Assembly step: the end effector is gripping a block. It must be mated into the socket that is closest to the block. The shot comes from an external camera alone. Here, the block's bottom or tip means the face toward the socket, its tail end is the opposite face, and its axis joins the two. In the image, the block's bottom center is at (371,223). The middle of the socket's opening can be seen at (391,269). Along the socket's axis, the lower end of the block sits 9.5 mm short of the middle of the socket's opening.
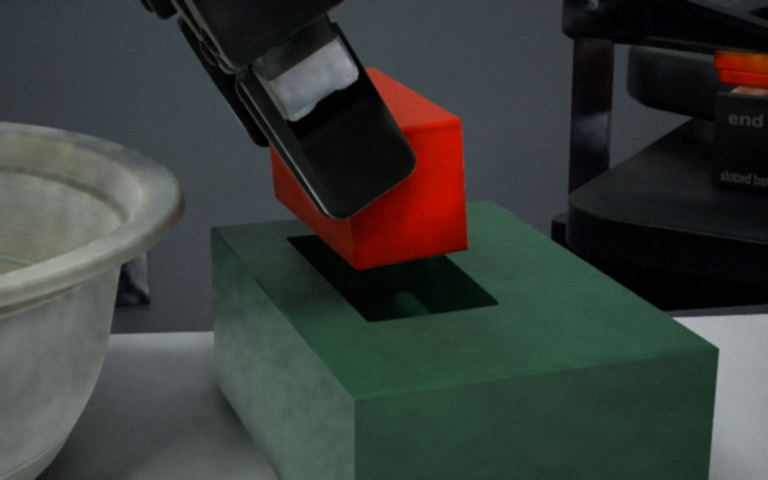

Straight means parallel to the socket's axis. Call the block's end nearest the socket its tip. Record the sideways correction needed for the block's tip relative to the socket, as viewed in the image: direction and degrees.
Left, 3°
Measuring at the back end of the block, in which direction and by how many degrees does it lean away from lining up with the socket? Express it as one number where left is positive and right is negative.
+3°
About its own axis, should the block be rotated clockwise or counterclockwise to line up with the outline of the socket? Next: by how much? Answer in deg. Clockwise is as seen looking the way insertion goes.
1° clockwise
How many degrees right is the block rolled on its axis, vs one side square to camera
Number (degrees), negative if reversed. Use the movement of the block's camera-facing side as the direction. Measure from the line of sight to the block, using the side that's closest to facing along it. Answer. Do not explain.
20
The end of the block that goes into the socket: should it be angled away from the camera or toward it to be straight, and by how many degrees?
Toward the camera, 2°
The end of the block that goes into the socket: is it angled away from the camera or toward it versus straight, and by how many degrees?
Away from the camera, 2°
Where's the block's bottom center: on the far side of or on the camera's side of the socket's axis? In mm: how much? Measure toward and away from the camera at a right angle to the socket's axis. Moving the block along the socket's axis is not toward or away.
4.4 mm to the far side
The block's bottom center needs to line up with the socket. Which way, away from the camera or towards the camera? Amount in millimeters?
4.4 mm towards
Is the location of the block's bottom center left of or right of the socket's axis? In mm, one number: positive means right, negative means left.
-4.6
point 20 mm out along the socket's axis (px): (392,184)
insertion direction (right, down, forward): [-0.01, 0.95, 0.30]
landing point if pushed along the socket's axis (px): (371,262)
